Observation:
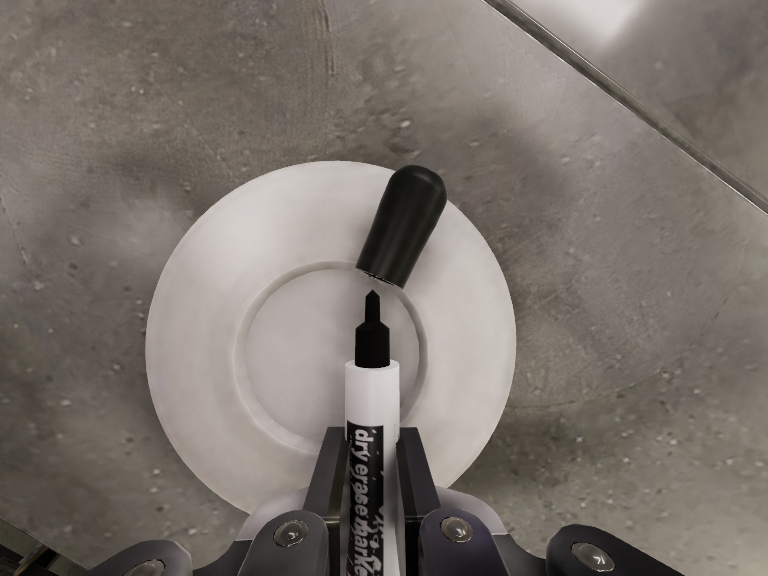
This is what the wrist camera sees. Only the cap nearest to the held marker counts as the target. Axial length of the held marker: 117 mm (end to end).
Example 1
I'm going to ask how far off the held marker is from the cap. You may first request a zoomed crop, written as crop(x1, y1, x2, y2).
crop(250, 220, 450, 420)
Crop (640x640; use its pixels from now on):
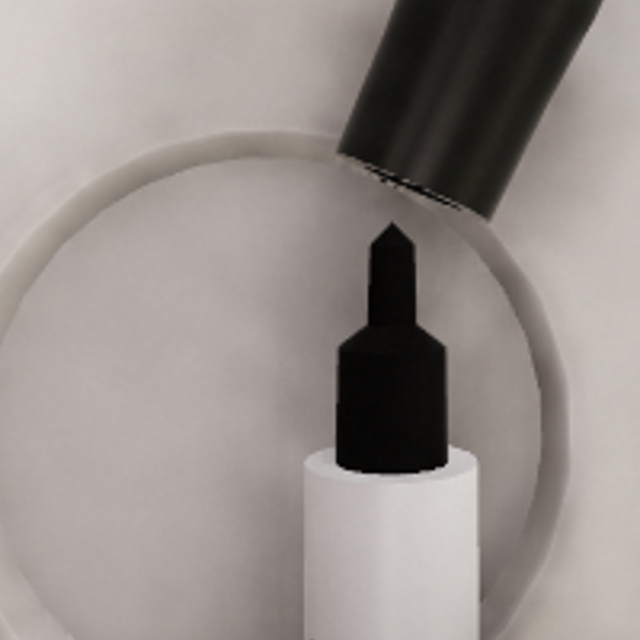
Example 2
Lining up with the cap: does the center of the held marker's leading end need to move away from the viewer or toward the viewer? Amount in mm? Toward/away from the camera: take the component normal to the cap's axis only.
Unclear from this view: somewhere between 8 mm toward and 18 mm away. A closer look or another angle would help.
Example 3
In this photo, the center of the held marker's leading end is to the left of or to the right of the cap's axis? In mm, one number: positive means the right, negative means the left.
0
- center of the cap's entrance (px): (412, 187)
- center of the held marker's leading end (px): (392, 221)
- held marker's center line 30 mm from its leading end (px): (391, 562)
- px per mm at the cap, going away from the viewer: 0.5
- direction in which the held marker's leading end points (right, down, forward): [0.00, -1.00, 0.00]
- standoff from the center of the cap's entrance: 4 mm
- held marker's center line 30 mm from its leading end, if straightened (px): (251, 536)
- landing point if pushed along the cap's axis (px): (410, 181)
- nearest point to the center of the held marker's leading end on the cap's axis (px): (396, 224)
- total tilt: 24 degrees
